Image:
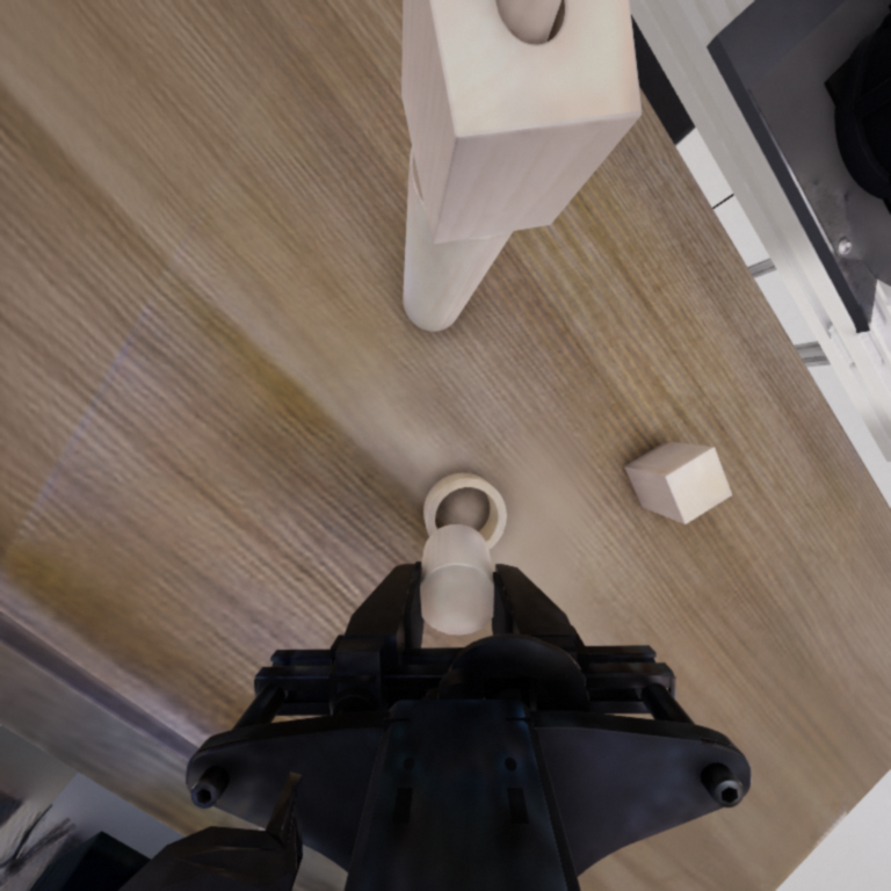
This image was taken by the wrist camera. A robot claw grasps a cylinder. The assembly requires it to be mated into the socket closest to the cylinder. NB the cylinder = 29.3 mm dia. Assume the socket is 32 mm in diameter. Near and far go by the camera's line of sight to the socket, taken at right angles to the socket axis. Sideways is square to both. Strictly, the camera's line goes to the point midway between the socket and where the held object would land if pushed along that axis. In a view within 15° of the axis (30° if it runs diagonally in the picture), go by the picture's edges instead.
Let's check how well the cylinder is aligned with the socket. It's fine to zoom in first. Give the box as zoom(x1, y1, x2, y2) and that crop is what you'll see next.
zoom(360, 460, 540, 640)
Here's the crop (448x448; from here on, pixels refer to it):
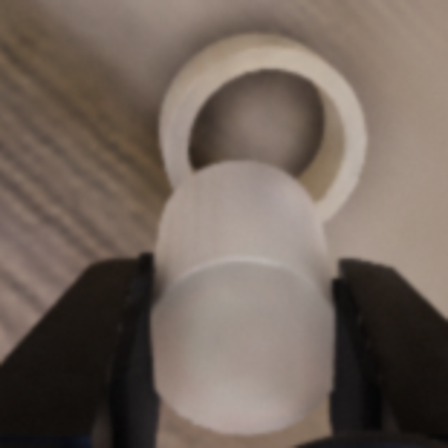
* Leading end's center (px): [240, 234]
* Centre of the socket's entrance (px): [268, 147]
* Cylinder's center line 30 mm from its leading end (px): [243, 346]
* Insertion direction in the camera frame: [-0.15, -0.11, 0.98]
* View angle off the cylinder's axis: 31°
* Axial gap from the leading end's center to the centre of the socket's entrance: 18 mm
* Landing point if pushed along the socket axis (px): [224, 195]

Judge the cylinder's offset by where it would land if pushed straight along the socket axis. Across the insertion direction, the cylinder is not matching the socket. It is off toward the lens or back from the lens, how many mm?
Back from the lens, 5 mm.

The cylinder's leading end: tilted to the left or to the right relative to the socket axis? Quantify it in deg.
Right, 11°

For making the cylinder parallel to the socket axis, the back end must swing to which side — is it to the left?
No
